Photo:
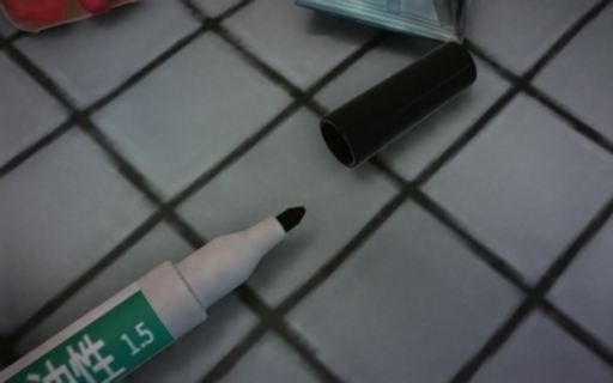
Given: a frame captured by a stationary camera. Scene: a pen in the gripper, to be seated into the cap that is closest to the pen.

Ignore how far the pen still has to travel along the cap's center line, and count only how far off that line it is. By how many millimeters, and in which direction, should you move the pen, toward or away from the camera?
5.5 mm away from the camera
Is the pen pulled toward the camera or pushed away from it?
pulled
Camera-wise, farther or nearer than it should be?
Nearer
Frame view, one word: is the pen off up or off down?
down
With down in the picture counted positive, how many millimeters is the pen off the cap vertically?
8.6 mm
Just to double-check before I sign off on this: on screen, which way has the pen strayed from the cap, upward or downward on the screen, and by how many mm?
Downward, 8.6 mm
